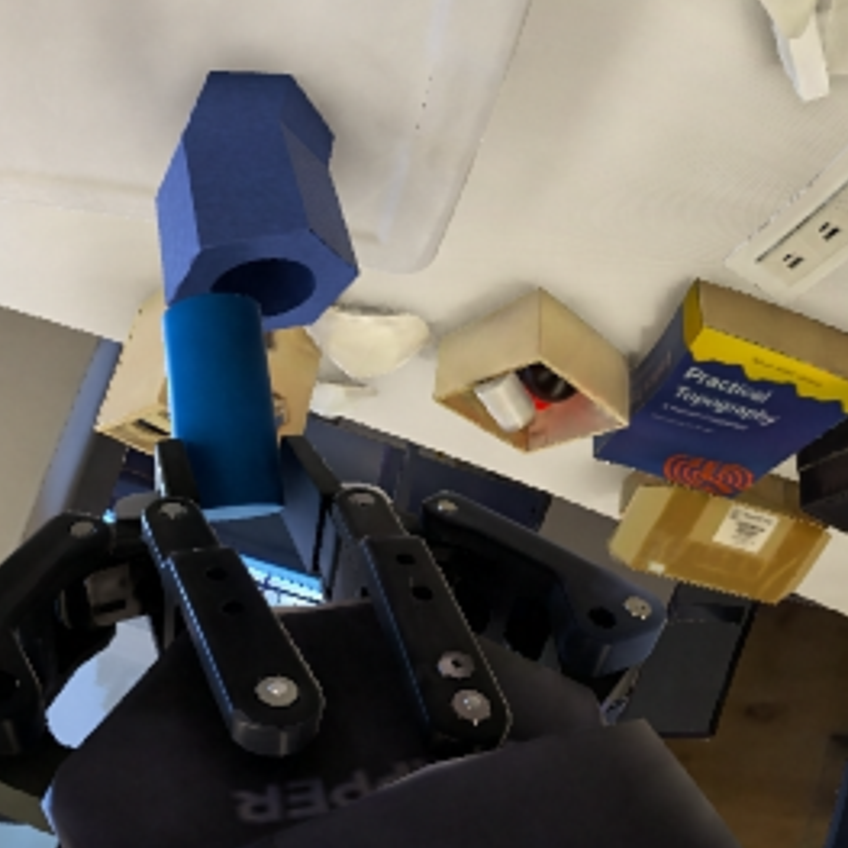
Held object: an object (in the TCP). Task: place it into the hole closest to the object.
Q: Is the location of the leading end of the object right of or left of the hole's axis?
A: Left
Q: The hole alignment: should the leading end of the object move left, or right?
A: Right
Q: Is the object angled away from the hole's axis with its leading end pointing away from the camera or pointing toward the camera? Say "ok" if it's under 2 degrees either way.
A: Toward
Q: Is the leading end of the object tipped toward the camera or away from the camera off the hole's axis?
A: Toward
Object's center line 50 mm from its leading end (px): [228, 481]
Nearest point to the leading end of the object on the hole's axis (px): [268, 321]
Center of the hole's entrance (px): [263, 290]
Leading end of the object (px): [211, 314]
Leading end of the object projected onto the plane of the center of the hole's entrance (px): [207, 282]
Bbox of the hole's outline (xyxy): [209, 258, 316, 318]
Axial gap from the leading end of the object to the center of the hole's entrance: 11.3 mm
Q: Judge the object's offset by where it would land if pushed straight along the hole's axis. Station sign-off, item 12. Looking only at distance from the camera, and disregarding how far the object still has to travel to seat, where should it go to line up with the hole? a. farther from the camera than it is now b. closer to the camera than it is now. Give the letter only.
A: a
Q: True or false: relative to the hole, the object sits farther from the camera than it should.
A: False
